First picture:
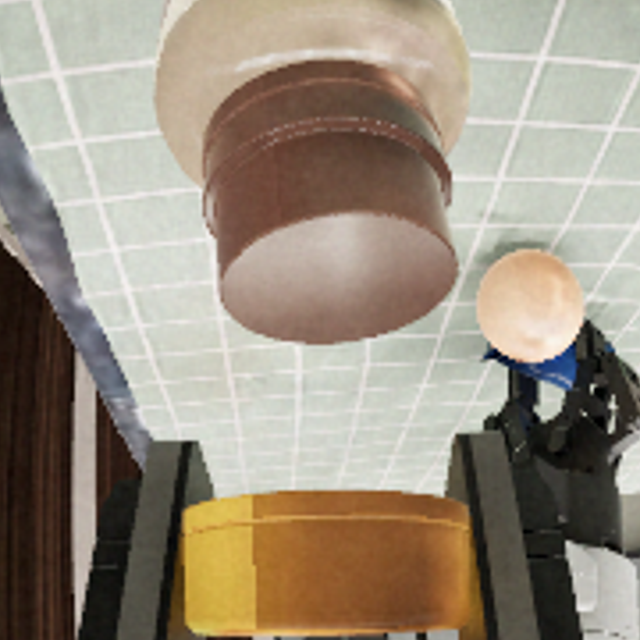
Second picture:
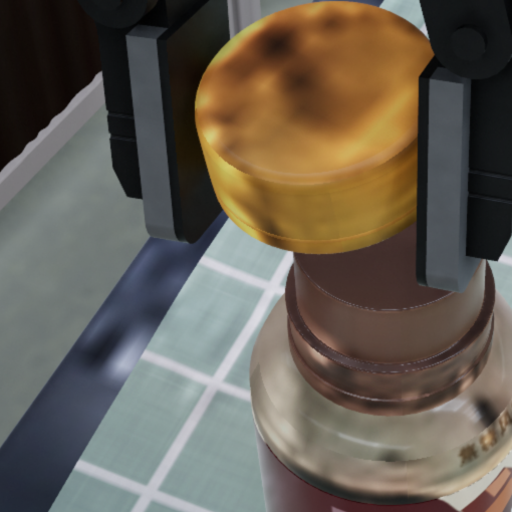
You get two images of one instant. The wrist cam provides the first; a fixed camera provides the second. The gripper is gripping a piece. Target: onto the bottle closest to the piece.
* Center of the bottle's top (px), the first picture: (339, 288)
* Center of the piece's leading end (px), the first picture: (326, 515)
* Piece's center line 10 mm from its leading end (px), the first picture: (327, 586)
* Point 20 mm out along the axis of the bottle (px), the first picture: (358, 417)
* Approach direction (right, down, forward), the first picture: [-0.12, -0.92, 0.36]
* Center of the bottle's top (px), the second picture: (389, 234)
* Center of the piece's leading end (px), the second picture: (334, 154)
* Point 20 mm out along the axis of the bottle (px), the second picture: (389, 155)
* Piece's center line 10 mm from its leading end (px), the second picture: (324, 113)
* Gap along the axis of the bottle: 29.5 mm
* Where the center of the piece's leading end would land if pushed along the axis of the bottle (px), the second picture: (338, 273)
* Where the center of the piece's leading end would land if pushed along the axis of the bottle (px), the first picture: (305, 332)

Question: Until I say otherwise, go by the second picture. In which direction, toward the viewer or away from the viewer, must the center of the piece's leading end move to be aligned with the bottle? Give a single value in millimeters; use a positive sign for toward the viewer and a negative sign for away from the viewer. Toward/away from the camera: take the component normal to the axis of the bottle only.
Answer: -8.8

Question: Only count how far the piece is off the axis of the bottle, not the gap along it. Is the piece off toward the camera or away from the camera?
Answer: toward the camera

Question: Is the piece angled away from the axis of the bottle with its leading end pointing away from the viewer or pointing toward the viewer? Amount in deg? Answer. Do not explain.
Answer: 4° away

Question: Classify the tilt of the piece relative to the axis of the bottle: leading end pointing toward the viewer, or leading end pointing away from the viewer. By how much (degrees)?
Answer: 4° away

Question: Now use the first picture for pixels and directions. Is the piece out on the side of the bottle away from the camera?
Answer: Yes

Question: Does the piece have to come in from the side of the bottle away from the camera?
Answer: Yes
